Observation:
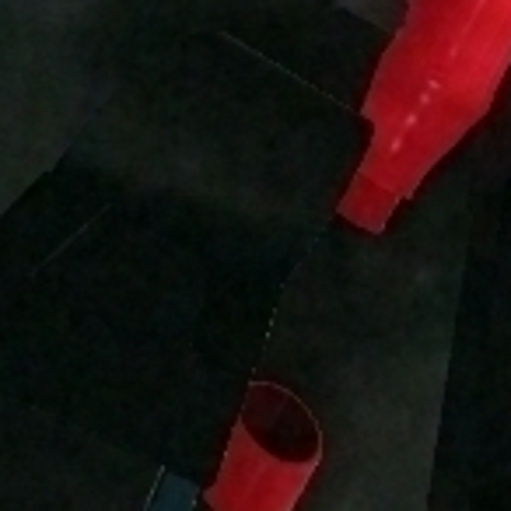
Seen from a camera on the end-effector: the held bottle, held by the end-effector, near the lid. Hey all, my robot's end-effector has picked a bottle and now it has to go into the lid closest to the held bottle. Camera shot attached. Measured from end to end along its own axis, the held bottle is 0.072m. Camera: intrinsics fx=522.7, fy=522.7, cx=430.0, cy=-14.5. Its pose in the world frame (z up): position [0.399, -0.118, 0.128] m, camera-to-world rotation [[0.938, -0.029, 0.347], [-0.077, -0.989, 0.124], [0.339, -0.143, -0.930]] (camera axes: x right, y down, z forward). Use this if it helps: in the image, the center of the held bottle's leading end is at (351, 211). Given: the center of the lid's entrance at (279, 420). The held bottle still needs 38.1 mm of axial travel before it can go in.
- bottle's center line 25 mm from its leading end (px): (411, 110)
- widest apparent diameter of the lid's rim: 93 px
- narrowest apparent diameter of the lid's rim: 56 px
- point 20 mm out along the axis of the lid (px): (337, 322)
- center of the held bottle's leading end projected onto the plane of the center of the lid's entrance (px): (246, 383)

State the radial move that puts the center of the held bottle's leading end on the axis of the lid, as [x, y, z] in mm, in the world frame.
[5.8, -5.2, 5.9]

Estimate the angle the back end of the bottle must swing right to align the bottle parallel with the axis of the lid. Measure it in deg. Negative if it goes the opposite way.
1

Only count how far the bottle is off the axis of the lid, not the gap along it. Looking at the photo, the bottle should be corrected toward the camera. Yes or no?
Yes

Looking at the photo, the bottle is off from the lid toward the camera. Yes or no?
No

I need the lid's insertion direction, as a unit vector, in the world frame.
[-0.58, -0.80, -0.12]

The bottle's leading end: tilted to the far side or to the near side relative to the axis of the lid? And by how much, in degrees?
1° to the near side

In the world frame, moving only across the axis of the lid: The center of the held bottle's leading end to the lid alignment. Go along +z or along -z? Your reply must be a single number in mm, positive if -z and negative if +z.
-5.9

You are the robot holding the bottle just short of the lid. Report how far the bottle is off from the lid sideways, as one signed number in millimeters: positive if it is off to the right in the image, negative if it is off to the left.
-9.3 mm

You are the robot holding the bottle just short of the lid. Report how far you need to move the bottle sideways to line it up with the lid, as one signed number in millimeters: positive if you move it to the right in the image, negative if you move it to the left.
+9.3 mm
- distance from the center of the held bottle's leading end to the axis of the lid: 9.8 mm
